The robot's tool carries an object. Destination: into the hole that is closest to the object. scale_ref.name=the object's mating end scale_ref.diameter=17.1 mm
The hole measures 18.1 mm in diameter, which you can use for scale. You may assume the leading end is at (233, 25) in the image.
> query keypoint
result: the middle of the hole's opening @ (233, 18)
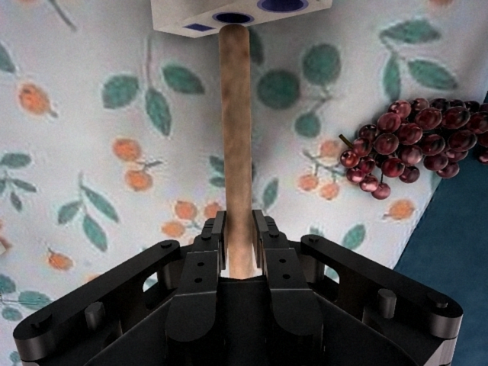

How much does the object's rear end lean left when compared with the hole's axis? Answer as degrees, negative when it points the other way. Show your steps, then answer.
Leading end at (233, 25)
50 mm back along its center line: (236, 119)
If it were straight, that would be at (232, 119)
The difference has a component of 4.3 px right
At about 1.61 px/mm, that's 4.3 / 1.61 = 2.7 mm
Its rear end leans asin(2.7 / 50) = 3° that way, so its leading end points left
Answer: -3

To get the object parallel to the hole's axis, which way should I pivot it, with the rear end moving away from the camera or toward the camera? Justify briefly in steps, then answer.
If it were straight, the object would be seen about 78° from end-on
It's seen about 70° from end-on
Its rear end leans 78 - 70 = 8° toward the camera, so its leading end points away from the camera
Answer: Away

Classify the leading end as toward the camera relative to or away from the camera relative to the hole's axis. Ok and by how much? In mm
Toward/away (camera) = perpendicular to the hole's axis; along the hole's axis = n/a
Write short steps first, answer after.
Leading end at (233, 25), hole at (233, 18)
Gap along the axis ≈ 2.1 mm
Pushed straight in, it lands at (233, 21)
Its miss has a component of 2.9 px away from the camera
Scale that way ≈ 0.52 px/mm
Offset = 2.9 / 0.52 = 5.6 mm
Answer: Away, 5.6 mm
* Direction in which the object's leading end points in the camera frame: [-0.02, -0.97, -0.25]
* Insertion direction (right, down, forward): [0.04, -0.92, -0.38]
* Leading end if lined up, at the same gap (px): (233, 23)
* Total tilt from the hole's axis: 9 degrees
